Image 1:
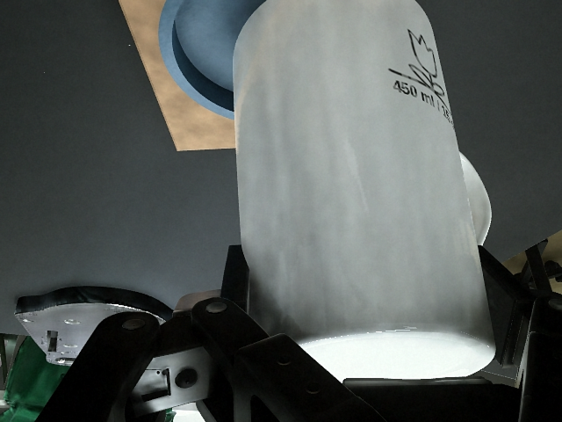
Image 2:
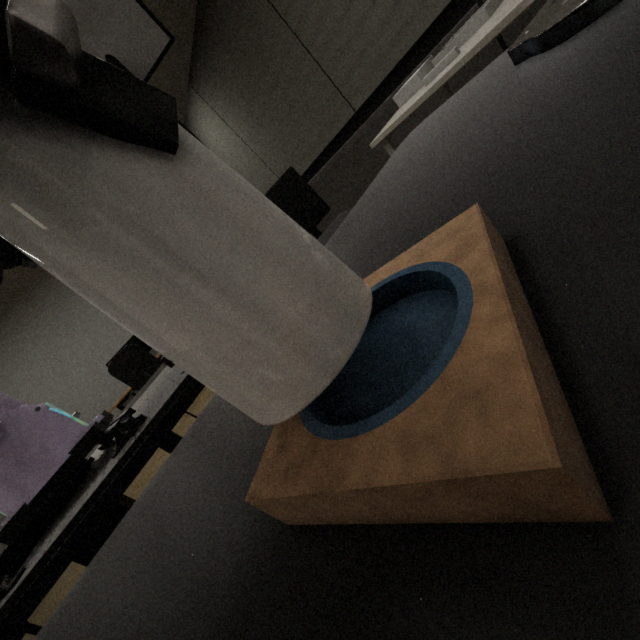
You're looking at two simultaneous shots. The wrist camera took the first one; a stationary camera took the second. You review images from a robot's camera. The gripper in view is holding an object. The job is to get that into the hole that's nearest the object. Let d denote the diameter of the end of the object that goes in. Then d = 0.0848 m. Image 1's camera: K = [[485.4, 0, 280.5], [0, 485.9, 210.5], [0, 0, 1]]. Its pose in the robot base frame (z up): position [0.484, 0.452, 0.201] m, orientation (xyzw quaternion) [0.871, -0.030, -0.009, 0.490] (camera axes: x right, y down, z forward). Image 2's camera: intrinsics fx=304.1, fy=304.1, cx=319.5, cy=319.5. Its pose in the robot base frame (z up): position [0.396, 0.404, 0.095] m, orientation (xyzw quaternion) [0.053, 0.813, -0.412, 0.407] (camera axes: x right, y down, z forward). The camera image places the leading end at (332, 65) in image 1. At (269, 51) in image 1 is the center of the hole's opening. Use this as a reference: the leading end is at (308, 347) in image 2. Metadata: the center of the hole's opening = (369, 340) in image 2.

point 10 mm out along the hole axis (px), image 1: (269, 67)
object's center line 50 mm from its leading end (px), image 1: (344, 156)
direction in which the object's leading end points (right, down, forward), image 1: [-0.03, -0.84, 0.54]
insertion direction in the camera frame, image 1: [-0.01, -0.85, 0.52]
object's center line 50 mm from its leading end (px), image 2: (226, 282)
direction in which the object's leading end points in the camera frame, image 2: [0.72, 0.60, 0.33]
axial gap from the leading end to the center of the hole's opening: 14.5 mm
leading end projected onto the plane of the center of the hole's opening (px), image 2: (329, 364)
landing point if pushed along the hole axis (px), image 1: (329, 42)
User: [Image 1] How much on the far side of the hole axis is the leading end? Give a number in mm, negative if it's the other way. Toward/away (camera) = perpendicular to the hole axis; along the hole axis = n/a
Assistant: -2.6
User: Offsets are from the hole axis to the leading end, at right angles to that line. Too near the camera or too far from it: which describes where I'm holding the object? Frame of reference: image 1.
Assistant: Too near the camera.
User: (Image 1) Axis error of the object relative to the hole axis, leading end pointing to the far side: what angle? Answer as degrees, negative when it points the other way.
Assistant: 1
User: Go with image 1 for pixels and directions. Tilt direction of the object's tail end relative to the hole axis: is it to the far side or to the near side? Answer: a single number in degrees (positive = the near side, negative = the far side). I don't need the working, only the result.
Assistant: 1
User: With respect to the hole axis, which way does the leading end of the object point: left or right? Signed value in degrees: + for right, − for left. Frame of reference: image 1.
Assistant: -1
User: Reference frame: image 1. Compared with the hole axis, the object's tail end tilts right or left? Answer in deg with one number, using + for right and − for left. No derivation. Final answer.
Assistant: 1
